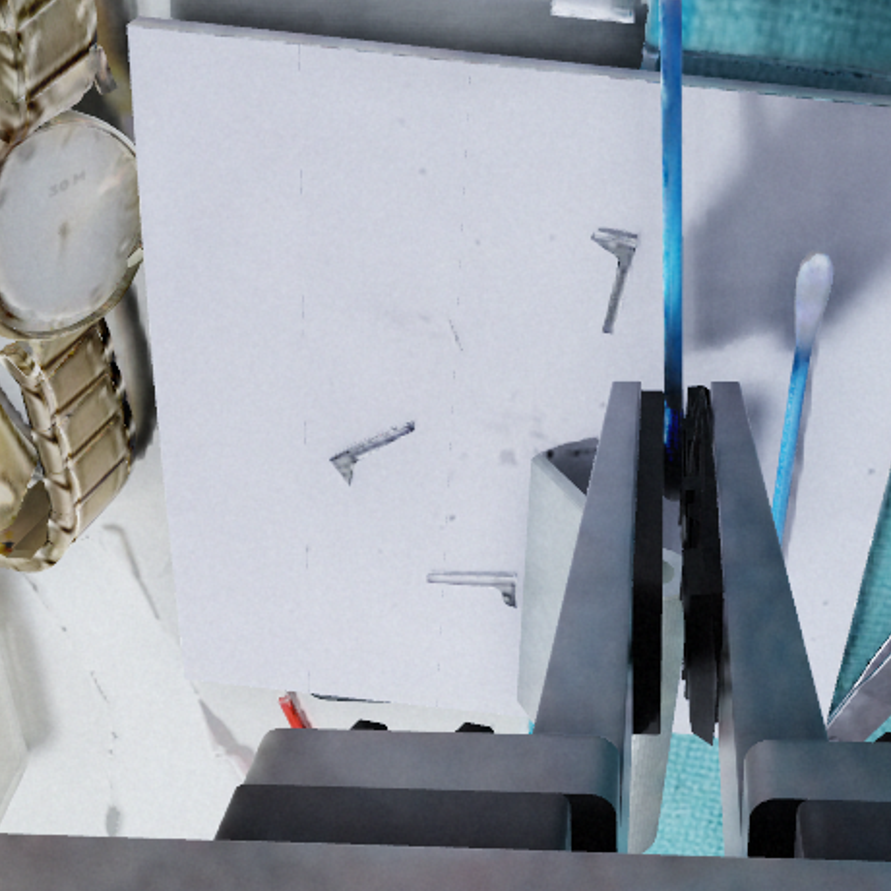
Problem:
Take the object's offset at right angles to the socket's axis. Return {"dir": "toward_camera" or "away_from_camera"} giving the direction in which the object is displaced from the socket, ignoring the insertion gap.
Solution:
{"dir": "away_from_camera"}
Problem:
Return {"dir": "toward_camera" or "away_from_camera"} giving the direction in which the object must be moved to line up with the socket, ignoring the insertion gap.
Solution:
{"dir": "toward_camera"}
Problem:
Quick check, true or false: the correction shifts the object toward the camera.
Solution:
True
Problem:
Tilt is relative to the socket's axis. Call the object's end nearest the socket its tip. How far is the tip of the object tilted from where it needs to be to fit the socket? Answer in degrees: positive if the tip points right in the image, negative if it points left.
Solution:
+6°
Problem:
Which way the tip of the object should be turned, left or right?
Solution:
It should be turned to the left.
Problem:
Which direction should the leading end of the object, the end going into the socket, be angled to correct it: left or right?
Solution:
left
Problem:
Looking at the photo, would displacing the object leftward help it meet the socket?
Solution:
Yes
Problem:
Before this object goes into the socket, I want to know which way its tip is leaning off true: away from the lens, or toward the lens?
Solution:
Toward the lens
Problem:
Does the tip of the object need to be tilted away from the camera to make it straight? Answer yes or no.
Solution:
yes
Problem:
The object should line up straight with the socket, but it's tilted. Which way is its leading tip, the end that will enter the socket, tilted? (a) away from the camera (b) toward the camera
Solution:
b
